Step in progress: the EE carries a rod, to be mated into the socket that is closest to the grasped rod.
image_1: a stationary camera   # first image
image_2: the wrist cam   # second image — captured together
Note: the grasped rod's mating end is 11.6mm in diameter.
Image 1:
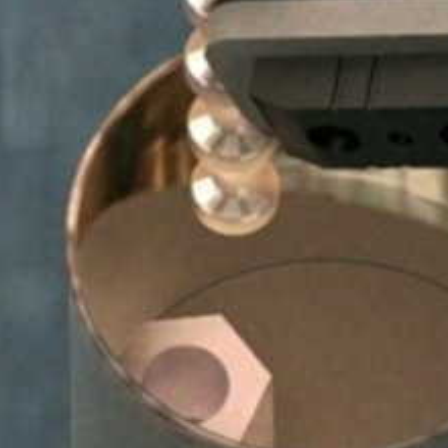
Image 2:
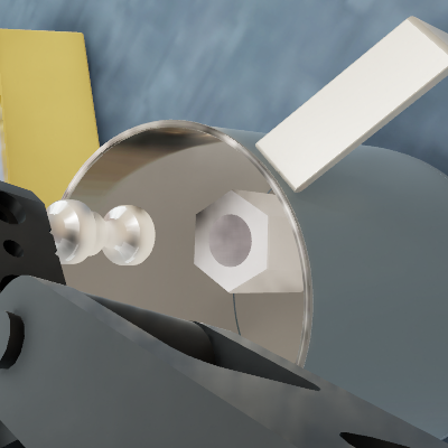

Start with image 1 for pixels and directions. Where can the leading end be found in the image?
(235, 198)
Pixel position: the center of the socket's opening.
(185, 385)
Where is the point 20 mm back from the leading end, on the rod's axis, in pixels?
(233, 121)
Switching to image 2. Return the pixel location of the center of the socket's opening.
(229, 240)
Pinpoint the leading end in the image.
(134, 235)
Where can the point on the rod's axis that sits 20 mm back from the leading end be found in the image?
(60, 231)
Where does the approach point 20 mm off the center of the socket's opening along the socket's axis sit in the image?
(176, 237)
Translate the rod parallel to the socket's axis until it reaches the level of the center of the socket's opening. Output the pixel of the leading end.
(262, 243)
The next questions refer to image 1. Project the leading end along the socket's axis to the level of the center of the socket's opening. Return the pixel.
(239, 351)
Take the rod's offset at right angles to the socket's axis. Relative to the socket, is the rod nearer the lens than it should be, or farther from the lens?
Farther
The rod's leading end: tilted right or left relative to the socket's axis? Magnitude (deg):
0 degrees
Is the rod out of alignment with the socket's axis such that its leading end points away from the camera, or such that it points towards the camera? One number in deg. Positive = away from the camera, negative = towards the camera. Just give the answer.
0
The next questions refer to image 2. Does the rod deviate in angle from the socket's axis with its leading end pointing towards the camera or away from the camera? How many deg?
0 degrees
